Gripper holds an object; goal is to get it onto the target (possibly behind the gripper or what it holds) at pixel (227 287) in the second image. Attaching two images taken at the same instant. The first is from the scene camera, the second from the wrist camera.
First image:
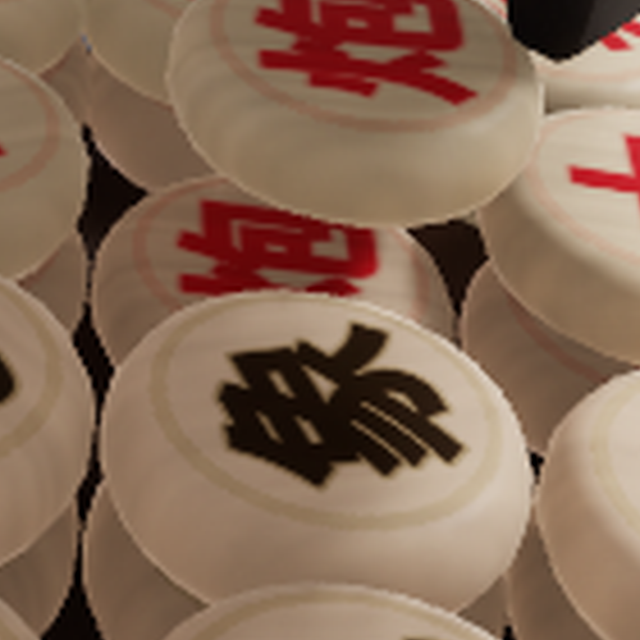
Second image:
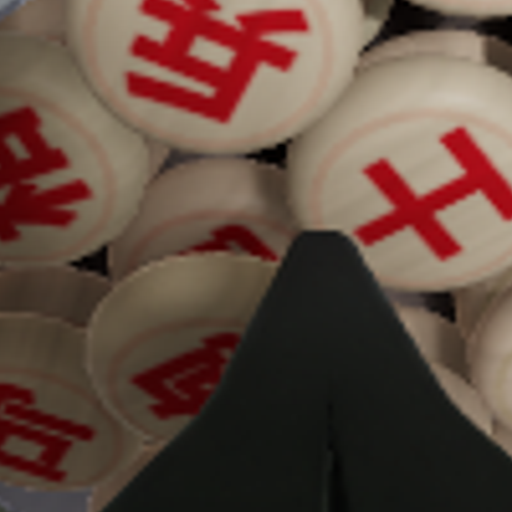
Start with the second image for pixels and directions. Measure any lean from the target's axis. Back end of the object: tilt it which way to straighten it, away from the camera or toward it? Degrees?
Toward the camera, 4°

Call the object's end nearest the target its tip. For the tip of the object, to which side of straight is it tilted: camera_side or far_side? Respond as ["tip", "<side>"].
["tip", "camera_side"]

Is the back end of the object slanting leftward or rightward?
It slants rightward.

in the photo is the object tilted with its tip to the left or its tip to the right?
left

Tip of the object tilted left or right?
Left

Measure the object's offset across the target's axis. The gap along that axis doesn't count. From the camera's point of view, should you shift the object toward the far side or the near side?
The far side
